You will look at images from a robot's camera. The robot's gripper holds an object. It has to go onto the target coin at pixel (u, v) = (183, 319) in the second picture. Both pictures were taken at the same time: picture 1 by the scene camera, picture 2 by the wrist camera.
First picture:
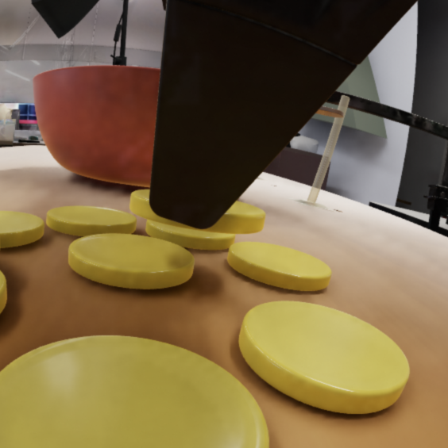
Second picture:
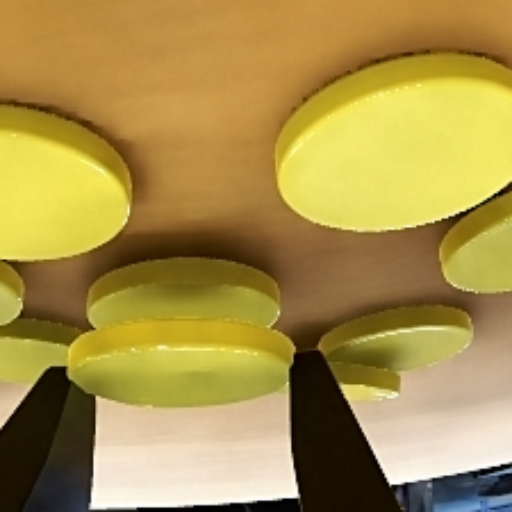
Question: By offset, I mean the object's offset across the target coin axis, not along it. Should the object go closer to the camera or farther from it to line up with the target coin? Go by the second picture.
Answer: Farther
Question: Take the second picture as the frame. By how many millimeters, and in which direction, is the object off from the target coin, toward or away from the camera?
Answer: 13.1 mm toward the camera
